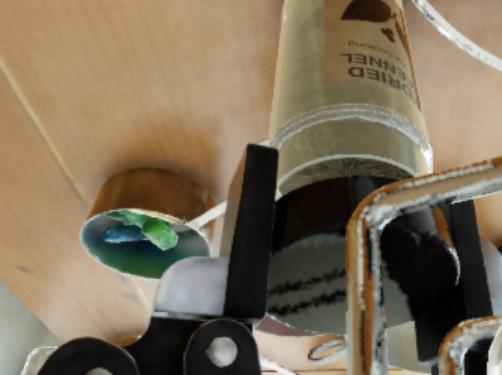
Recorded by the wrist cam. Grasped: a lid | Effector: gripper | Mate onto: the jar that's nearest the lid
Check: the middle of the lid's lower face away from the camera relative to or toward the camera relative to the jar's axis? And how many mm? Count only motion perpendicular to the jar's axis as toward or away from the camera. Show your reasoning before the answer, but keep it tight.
Leading end at (350, 240), jar at (350, 210)
Gap along the axis ≈ 8.3 mm
Pushed straight on, it lands at (348, 211)
Its miss has a component of 0.7 px away from the camera
Scale that way ≈ 2.49 px/mm
Offset = 0.7 / 2.49 = 0.3 mm
=> Away, 0.3 mm

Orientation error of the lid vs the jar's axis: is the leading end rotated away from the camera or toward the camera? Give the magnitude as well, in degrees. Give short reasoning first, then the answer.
If it were straight, the lid would be seen about 56° from end-on
It's seen about 55° from end-on
Its back end leans 56 - 55 = 1° toward the camera, so its leading end points away from the camera
=> Away, 1°

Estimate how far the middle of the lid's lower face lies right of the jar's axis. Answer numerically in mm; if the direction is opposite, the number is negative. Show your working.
Leading end at (350, 240), jar at (350, 210)
Gap along the axis ≈ 8.3 mm
Pushed straight on, it lands at (348, 211)
Its miss has a component of 1.1 px left
Scale that way ≈ 4.12 px/mm
Offset = 1.1 / 4.12 = 0.3 mm
=> -0.3

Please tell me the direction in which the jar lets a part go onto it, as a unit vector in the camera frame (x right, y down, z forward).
[0.01, -0.70, 0.71]

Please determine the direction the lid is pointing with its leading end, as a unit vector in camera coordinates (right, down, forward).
[-0.05, -0.69, 0.73]
